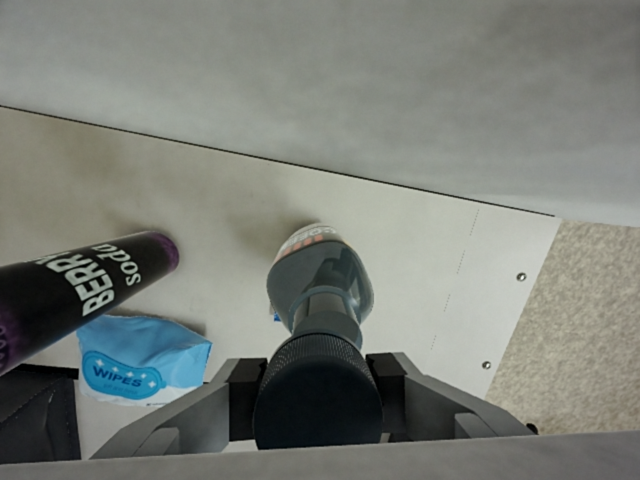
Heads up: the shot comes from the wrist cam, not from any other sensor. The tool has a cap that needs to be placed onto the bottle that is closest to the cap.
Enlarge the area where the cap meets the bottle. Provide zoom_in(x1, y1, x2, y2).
zoom_in(180, 260, 400, 480)
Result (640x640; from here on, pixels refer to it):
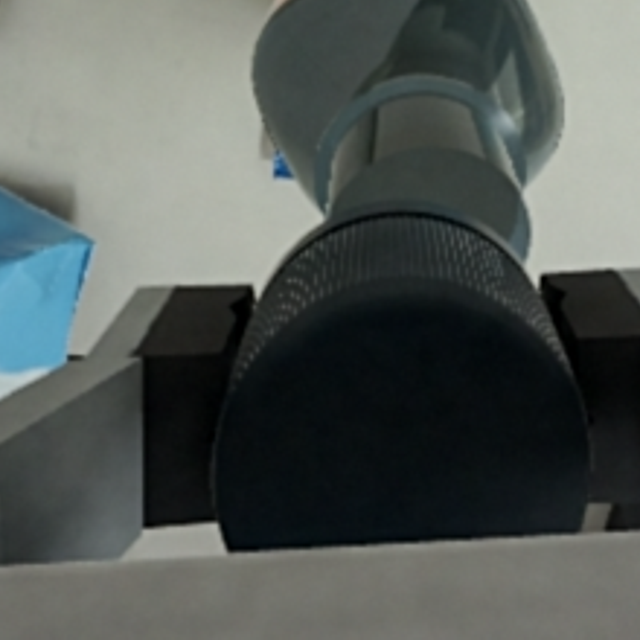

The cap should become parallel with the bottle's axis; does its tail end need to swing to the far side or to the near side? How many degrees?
far side, 13.5 deg

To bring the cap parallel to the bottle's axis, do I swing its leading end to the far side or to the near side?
near side

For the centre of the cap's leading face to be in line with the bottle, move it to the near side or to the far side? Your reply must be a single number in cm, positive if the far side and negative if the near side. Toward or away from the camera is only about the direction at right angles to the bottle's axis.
-0.19

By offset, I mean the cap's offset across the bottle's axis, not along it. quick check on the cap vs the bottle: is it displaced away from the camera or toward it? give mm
away from the camera, 1.9 mm
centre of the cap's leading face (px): (399, 351)
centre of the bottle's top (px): (428, 241)
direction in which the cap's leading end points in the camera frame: [-0.04, 0.01, 1.00]
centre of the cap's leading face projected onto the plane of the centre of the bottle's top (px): (395, 254)
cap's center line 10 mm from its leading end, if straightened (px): (402, 429)
